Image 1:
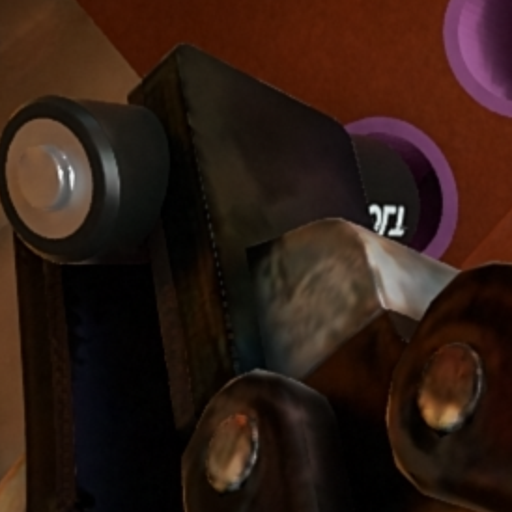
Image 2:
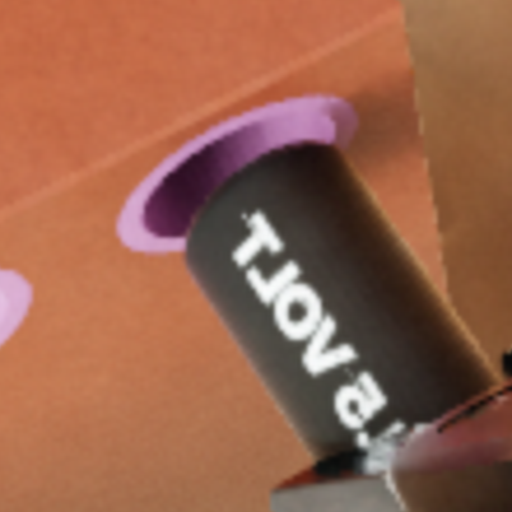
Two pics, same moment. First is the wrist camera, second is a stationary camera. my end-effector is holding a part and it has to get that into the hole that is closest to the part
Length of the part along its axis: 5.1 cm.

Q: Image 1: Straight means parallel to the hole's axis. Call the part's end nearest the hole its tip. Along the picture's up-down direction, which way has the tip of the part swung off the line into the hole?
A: Upward
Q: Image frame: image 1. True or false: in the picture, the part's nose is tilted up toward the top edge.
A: True
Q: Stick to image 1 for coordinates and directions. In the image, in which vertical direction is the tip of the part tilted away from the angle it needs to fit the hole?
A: Up
